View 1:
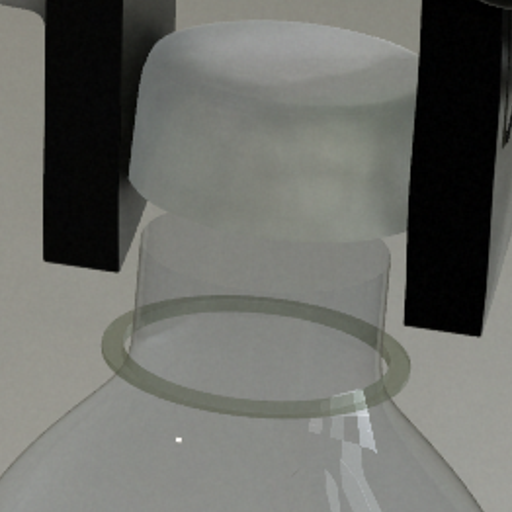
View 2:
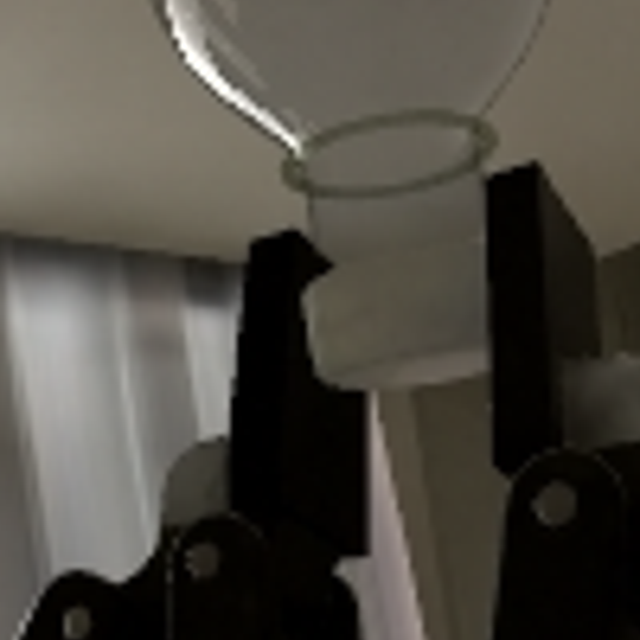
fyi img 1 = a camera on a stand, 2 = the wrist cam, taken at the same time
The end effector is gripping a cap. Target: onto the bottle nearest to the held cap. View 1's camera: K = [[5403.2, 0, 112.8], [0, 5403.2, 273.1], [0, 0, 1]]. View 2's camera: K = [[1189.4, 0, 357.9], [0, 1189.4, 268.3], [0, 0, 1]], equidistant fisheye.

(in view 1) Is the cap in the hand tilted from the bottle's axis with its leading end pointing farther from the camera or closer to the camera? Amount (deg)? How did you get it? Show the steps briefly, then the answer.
If it were straight, the cap would be seen about 70° from end-on
It's seen about 71° from end-on
Its back end leans 71 - 70 = 1° farther from the camera, so its leading end points closer to the camera
So: closer, 1°
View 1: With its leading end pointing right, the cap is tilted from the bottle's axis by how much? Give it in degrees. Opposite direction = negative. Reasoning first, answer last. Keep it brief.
Leading end at (283, 187)
10 mm back along its center line: (294, 81)
If it were straight, that would be at (293, 82)
The difference has a component of 1.5 px right
At about 11.32 px/mm, that's 1.5 / 11.32 = 0.1 mm
Its back end leans asin(0.1 / 10) = 1° that way, so its leading end points left
So: -1
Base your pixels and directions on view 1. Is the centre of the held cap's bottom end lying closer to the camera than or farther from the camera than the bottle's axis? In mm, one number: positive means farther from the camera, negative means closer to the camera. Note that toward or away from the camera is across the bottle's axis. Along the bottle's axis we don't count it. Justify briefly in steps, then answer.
View 1: leading end at (283, 187), bottle at (265, 246)
View 2: leading end at (414, 277), bottle at (403, 236)
Let g be the gap along the axis, d the offset away from view 1's camera, and s the offset to the right in view 1
s ≈ 1.2 mm
In view 1 it looks 5.3 mm out along the axis: 0.94 g + 0.35 d = 5.3
In view 2 it looks 0.5 mm across the axis (right is positive): 0.52 d - 0.85 s = 0.5
Solving: g = 4.5 mm, d = 2.9 mm
So: 2.9
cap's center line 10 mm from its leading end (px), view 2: (427, 355)
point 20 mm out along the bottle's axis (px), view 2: (429, 394)
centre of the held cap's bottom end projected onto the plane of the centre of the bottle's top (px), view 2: (408, 242)
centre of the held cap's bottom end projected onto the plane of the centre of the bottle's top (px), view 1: (279, 236)
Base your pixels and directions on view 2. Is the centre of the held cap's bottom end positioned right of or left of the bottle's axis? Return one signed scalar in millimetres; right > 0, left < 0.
0.5
